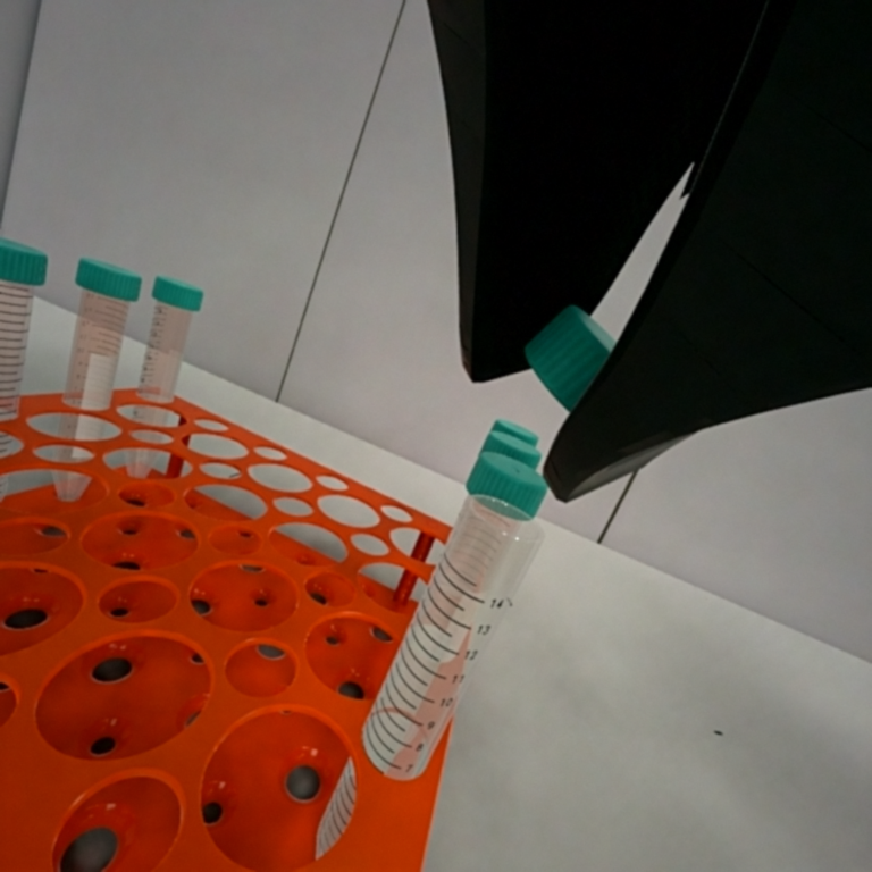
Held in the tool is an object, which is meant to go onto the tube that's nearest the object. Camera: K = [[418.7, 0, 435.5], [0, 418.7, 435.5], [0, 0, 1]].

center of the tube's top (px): (505, 516)
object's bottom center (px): (566, 388)
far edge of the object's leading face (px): (575, 380)
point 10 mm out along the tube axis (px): (526, 472)
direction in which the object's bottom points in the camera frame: [-0.62, 0.61, 0.50]
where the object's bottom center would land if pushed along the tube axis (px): (505, 516)

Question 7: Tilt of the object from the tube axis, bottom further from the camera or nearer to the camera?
further

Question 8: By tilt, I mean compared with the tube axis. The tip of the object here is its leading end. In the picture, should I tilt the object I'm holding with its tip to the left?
No

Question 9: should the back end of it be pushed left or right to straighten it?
left
